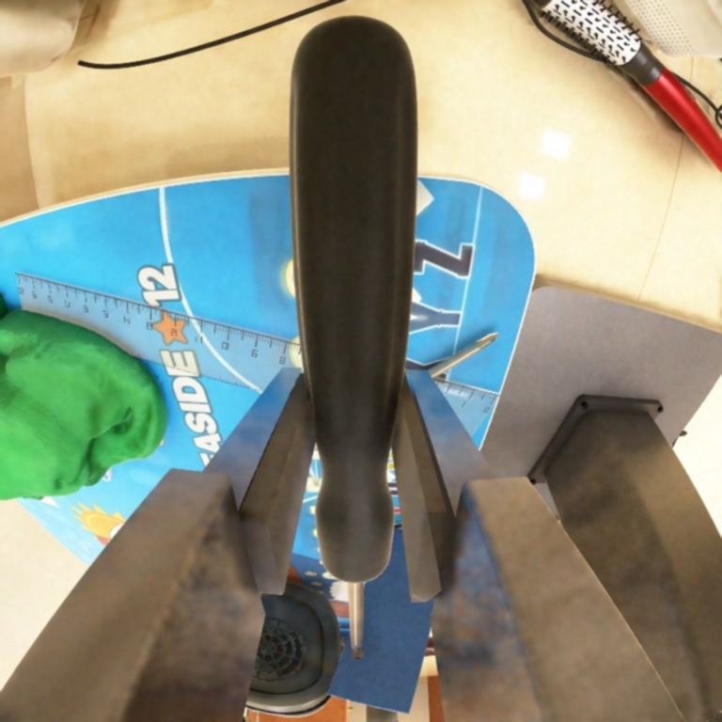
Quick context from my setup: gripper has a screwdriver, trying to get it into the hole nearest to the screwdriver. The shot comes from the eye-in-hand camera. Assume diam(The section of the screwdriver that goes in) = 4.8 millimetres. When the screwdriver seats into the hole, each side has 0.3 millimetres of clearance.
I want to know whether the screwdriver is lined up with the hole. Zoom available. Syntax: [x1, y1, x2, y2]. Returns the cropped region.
[290, 620, 390, 720]
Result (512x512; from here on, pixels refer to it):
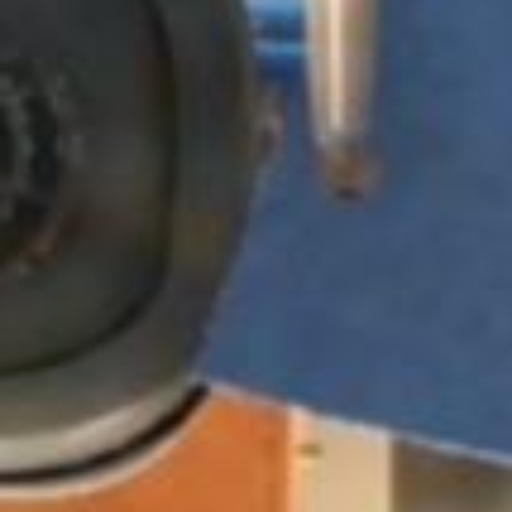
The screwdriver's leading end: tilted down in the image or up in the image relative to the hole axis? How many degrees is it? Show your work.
Leading end at x=343, y=151
30 mm back along its center line: x=341, y=12
If it were straight, that would be at x=346, y=92
The difference has a component of 81.7 px up in the image
At about 13.18 px/mm, that's 81.7 / 13.18 = 6.2 mm
Its rear end leans asin(6.2 / 30) = 12° that way, so its leading end points down in the image
Final answer: down, 12°
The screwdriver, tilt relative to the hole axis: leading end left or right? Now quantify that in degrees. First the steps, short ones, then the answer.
Leading end at x=343, y=151
30 mm back along its center line: x=341, y=12
If it were straight, that would be at x=346, y=92
The difference has a component of 5.2 px left
At about 14.61 px/mm, that's 5.2 / 14.61 = 0.4 mm
Its rear end leans asin(0.4 / 30) = 1° that way, so its leading end points right
Final answer: right, 1°
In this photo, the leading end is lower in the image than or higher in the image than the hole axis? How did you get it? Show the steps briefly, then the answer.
Leading end at x=343, y=151, hole at x=347, y=170
Gap along the axis ≈ 25.1 mm
Pushed straight in, it lands at x=341, y=186
Its miss has a component of 15.6 px down in the image
Scale that way ≈ 9.63 px/mm
Offset = 15.6 / 9.63 = 1.6 mm
Final answer: lower
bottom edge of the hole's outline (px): x=347, y=197
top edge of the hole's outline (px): x=347, y=144
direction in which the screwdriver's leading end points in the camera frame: [0.00, 0.91, 0.41]
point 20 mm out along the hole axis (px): x=349, y=141
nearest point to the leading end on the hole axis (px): x=350, y=133
